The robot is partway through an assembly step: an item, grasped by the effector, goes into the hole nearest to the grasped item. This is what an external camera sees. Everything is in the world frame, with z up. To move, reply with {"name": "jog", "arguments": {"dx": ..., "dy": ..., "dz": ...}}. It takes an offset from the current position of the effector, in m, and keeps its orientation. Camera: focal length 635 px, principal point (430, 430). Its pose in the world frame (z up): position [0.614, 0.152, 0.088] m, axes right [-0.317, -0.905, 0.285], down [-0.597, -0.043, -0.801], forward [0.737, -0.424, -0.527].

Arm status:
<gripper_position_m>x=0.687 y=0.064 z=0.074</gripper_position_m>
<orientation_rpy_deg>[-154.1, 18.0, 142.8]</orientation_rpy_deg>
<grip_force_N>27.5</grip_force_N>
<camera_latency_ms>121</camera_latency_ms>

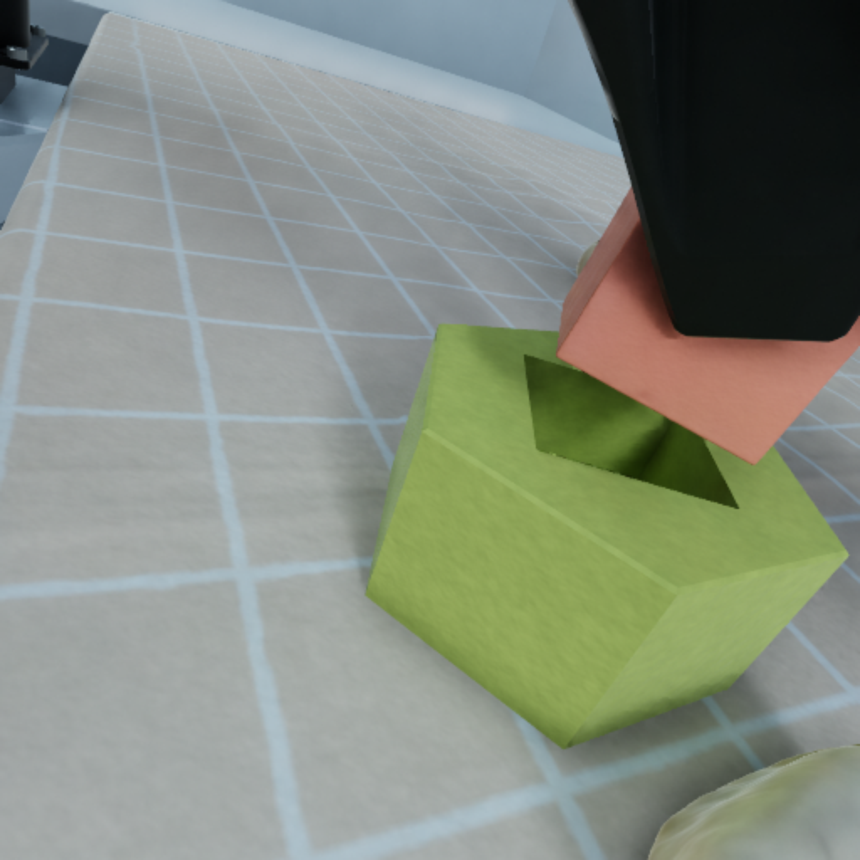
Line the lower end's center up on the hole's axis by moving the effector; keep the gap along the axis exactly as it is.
{"name": "jog", "arguments": {"dx": 0.000, "dy": 0.000, "dz": 0.000}}
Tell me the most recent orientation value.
[-154.1, 18.0, 142.8]
